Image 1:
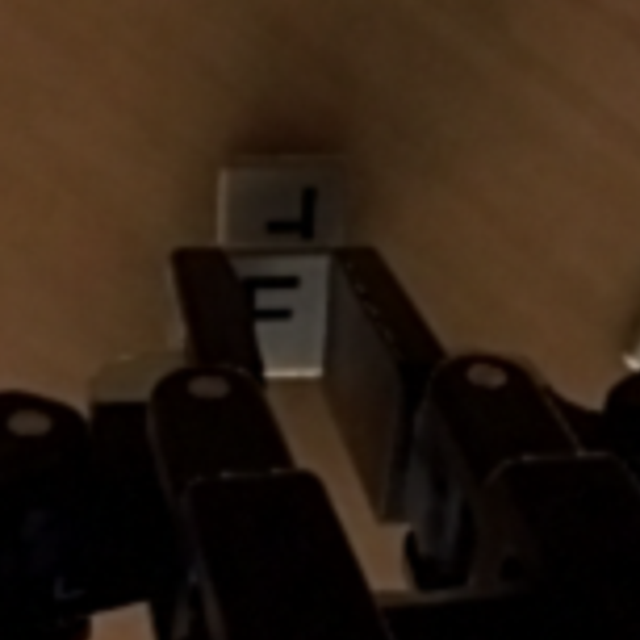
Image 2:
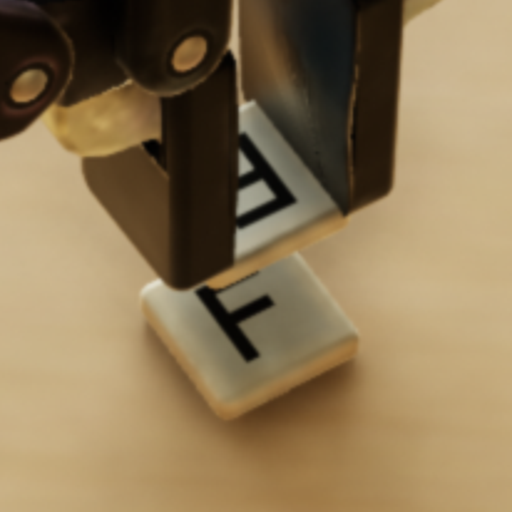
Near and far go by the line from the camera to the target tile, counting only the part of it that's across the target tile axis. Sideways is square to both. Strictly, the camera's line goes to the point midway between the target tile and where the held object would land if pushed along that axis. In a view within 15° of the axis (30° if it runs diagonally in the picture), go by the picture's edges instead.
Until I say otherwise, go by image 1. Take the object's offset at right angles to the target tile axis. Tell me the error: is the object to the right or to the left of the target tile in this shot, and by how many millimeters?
To the left, 8 millimeters
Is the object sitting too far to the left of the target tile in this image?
Yes
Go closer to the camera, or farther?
Closer.
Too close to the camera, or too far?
Too far.
